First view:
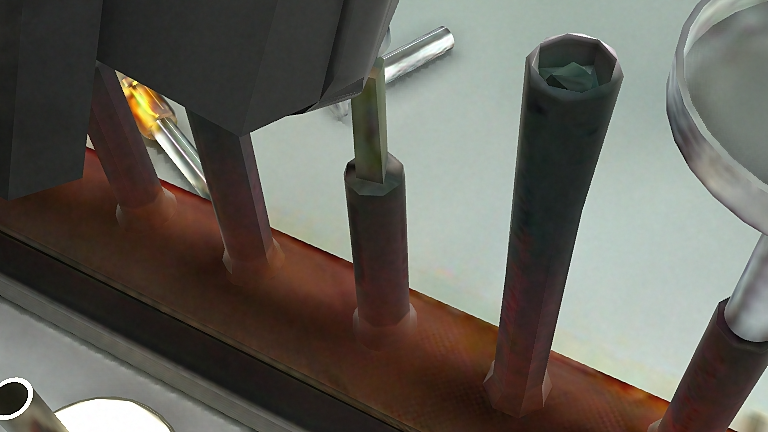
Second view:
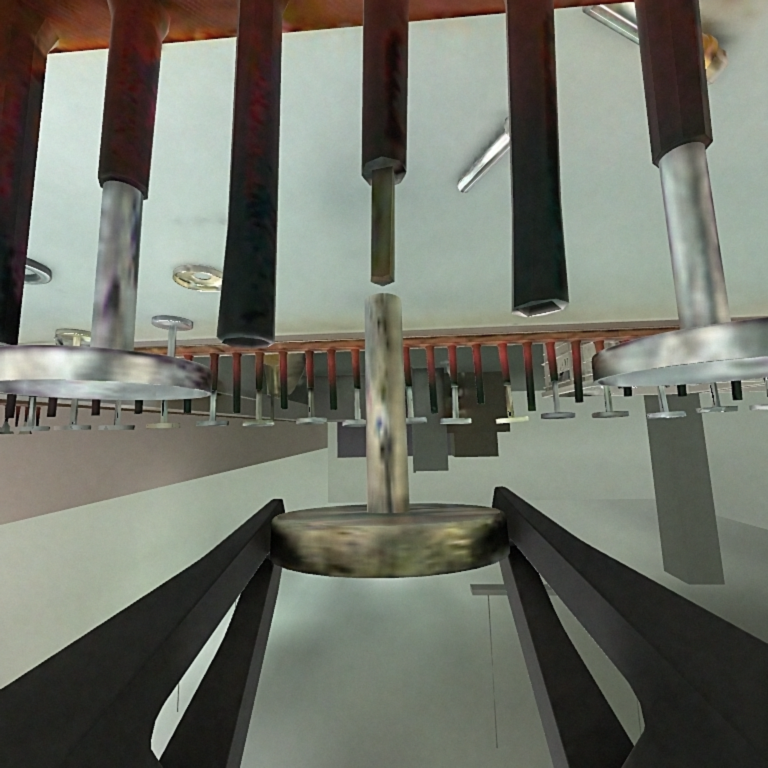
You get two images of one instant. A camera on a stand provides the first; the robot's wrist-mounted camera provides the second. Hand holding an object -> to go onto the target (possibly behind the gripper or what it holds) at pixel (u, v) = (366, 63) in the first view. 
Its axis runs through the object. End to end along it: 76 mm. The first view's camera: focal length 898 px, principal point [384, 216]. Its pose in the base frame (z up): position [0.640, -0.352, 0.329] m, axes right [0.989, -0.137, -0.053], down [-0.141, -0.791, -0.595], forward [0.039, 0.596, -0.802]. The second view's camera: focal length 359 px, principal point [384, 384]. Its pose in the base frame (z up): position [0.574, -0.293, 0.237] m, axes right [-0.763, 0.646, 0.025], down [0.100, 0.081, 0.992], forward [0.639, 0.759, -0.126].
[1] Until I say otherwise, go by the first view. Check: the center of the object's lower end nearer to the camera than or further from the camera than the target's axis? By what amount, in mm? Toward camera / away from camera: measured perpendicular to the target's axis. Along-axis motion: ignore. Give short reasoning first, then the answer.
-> The first view: leading end at [363, 40], target at [366, 63]
The second view: leading end at [382, 302], target at [382, 281]
Let g be the gap along the axis, d the offset away from the first view's camera, and s the offset to the right in the first view
s ≈ -0.2 mm
In the first view it looks 5.0 mm out along the axis: 0.72 g + 0.69 d = 5.0
In the second view it looks -0.2 mm across the axis (right is positive): 0.59 d - 0.8 s = -0.2
Solving: g = 7.5 mm, d = -0.6 mm
Answer: Nearer, 0.6 mm
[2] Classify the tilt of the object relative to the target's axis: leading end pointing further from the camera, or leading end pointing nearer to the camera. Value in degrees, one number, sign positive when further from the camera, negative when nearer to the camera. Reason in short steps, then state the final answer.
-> If it were straight, the object would be seen about 48° from end-on
It's seen about 42° from end-on
Its rear end leans 48 - 42 = 6° nearer to the camera, so its leading end points further from the camera
Answer: 6
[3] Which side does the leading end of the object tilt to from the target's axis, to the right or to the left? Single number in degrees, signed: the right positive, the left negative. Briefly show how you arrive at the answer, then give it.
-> Leading end at [363, 40]
10 mm back along its center line: [356, 8]
If it were straight, that would be at [359, 4]
The difference has a component of 3.7 px to the left
At about 4.77 px/mm, that's 3.7 / 4.77 = 0.8 mm
Its rear end leans asin(0.8 / 10) = 5° that way, so its leading end points to the right
Answer: 5
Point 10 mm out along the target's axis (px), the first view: [363, 29]
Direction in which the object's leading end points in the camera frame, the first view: [0.12, 0.50, 0.86]
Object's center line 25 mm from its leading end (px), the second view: [384, 373]
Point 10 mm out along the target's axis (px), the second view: [383, 310]
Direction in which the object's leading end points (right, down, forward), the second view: [-0.03, -0.97, 0.25]
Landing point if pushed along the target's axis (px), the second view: [382, 281]
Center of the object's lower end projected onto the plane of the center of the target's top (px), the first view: [365, 65]
